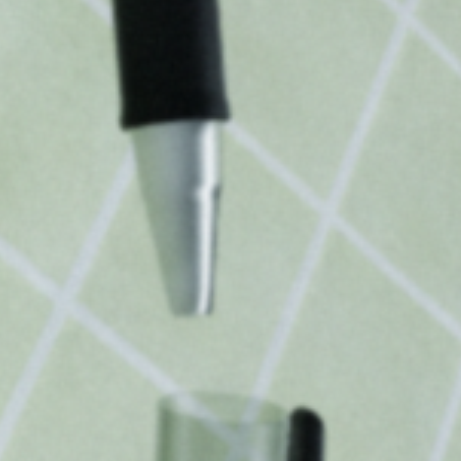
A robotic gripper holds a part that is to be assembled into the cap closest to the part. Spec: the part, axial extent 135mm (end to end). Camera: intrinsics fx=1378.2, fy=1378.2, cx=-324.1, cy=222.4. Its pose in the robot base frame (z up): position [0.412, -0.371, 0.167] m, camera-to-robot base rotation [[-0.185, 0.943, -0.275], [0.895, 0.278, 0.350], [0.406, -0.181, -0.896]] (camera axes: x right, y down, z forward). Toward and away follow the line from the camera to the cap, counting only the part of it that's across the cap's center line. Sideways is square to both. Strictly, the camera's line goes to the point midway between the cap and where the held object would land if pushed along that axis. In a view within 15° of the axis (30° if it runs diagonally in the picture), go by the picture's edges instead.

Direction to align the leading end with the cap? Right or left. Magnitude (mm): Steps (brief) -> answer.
Leading end at [191, 315], cap at [222, 407]
Gap along the axis ≈ 6.9 mm
Pushed straight in, it lands at [186, 399]
Its miss has a component of 36.1 px left
Scale that way ≈ 13.39 px/mm
Offset = 36.1 / 13.39 = 2.7 mm
Answer: 2.7 mm right
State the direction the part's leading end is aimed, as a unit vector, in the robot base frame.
[0.94, 0.32, -0.11]
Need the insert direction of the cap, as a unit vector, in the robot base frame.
[0.90, 0.31, -0.30]
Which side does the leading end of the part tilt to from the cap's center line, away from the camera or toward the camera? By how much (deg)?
8° toward
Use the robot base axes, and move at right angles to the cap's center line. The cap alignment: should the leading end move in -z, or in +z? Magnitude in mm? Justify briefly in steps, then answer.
Move right ≈ 2.7 mm, along [-0.02, 0.72, 0.69]
Move away from the camera ≈ -1.5 mm, along [-0.43, 0.62, -0.66]
z: 2.7 × 0.69 + -1.5 × -0.66 = 2.9 mm
Answer: 2.9 mm +z
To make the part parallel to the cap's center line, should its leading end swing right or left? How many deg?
8° left
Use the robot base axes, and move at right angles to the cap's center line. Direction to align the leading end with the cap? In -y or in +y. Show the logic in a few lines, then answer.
Move right ≈ 2.7 mm, along [-0.02, 0.72, 0.69]
Move away from the camera ≈ -1.5 mm, along [-0.43, 0.62, -0.66]
y: 2.7 × 0.72 + -1.5 × 0.62 = 1.0 mm
Answer: +y
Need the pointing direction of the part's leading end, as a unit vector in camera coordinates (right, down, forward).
[0.06, 1.00, -0.05]
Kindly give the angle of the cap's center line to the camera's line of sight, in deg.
76
